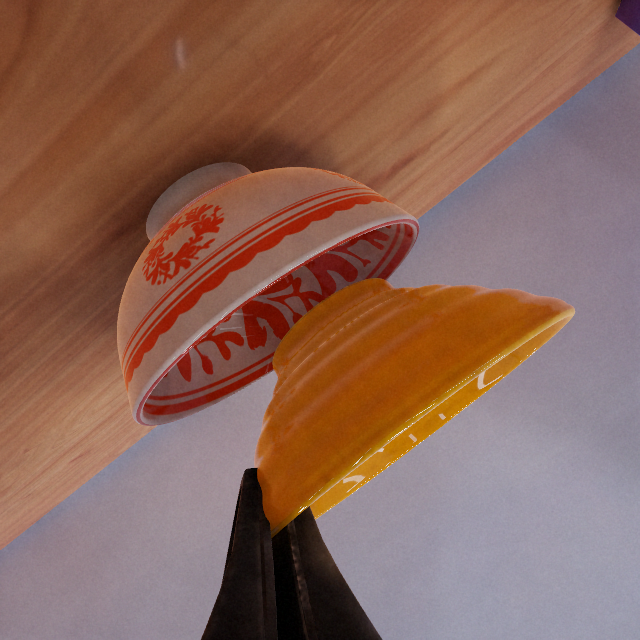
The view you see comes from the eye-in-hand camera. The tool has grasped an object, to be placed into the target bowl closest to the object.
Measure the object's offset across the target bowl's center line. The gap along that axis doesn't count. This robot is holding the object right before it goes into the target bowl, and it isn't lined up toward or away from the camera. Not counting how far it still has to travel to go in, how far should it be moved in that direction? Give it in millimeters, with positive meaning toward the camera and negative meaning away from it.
+13.5 mm

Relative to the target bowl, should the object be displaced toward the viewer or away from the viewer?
Toward the viewer

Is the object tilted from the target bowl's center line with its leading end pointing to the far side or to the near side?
far side

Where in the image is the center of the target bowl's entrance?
(290, 331)

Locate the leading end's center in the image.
(333, 329)

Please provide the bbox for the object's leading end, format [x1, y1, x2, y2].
[271, 277, 390, 373]

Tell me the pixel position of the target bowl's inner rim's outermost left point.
(164, 422)

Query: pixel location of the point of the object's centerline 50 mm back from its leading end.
(416, 437)

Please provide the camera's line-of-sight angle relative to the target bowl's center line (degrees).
78°

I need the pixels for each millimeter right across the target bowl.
2.8

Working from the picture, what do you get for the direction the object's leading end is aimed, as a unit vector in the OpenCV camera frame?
[-0.56, -0.74, 0.39]

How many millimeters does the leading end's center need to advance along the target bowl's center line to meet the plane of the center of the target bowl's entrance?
6.7 mm

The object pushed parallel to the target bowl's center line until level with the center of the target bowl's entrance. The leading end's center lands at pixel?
(323, 315)
